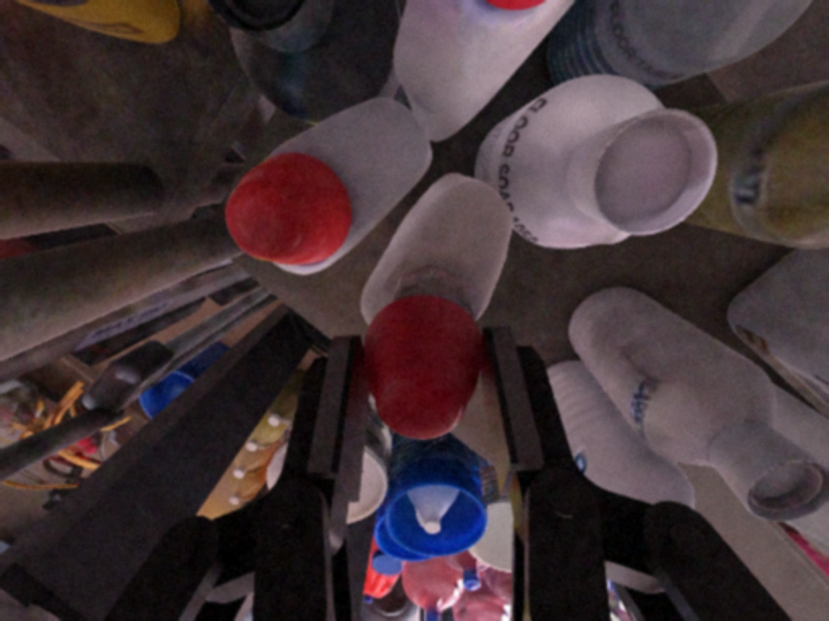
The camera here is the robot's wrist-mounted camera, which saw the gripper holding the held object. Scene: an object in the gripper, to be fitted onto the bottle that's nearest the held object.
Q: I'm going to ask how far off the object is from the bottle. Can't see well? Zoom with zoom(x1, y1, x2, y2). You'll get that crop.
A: zoom(340, 270, 570, 500)
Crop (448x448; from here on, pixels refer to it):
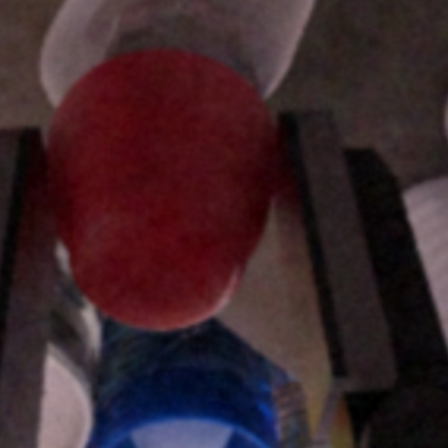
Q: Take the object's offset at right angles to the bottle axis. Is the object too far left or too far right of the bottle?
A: left
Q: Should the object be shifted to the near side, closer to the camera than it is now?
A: Yes
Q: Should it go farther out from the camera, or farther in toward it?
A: Farther in toward the camera, 5.2 mm.
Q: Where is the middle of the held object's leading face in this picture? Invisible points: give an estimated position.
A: (162, 155)
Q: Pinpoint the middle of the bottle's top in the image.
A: (176, 87)
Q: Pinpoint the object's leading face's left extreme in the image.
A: (47, 149)
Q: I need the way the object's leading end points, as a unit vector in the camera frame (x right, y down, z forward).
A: [0.05, -0.37, 0.93]
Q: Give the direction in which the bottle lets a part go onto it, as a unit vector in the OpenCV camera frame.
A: [0.05, -0.37, 0.93]
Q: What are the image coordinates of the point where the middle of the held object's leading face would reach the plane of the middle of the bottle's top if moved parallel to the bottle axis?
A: (165, 115)
